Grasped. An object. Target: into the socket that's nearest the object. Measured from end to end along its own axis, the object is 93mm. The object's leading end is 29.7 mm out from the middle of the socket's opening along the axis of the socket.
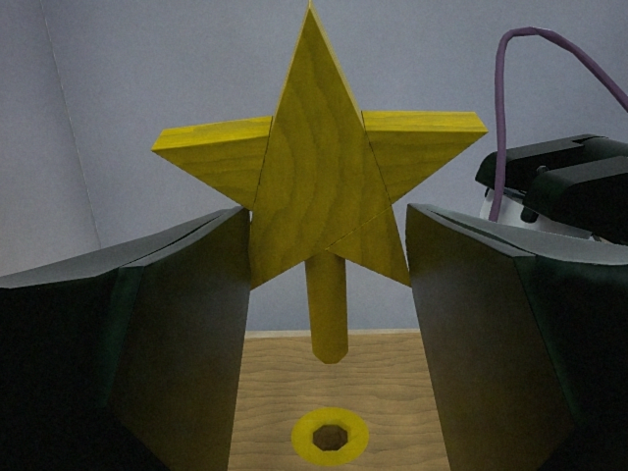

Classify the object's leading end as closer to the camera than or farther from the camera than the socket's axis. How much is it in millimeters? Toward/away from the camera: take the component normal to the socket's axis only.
0.1 mm farther
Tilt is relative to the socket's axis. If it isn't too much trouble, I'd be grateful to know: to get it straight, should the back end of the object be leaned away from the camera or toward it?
Away
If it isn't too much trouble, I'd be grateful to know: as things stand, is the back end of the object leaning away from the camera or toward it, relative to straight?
Toward
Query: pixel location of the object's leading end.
(330, 353)
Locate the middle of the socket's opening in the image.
(330, 434)
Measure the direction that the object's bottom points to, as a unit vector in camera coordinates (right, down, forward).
[0.06, 0.82, 0.57]
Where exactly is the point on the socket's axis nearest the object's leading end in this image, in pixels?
(324, 354)
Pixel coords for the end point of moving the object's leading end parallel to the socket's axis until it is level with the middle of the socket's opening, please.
(335, 434)
